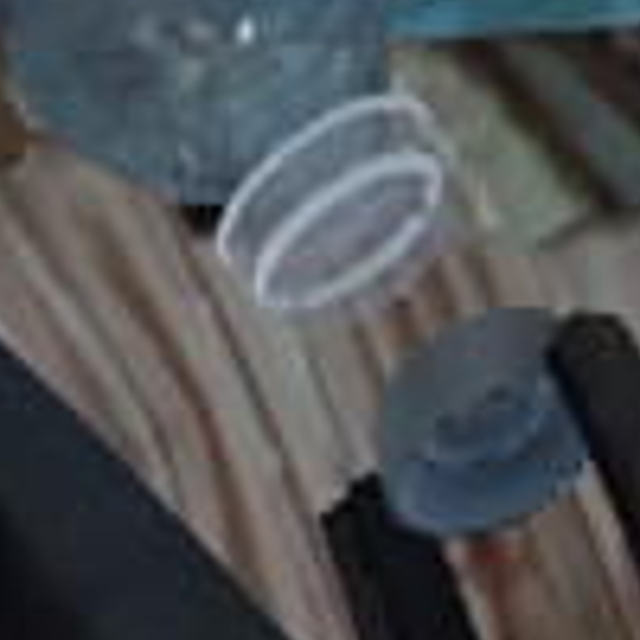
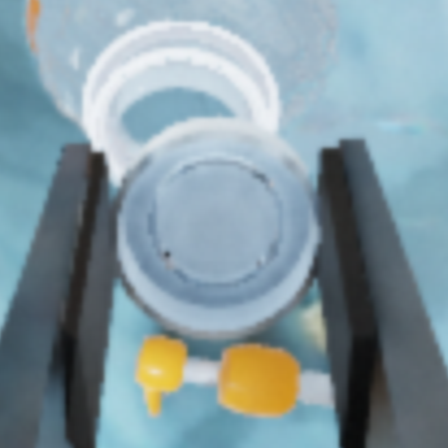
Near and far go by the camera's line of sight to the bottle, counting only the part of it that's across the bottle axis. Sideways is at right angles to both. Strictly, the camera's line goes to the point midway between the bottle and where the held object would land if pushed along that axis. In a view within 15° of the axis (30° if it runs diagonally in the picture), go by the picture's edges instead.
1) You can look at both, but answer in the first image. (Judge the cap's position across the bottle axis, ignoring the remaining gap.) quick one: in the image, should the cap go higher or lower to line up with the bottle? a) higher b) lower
b
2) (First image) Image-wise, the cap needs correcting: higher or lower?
Lower
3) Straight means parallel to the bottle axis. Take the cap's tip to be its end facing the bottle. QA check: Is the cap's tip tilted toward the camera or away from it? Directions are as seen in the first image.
The tip is tilted 16.7° away from the camera.
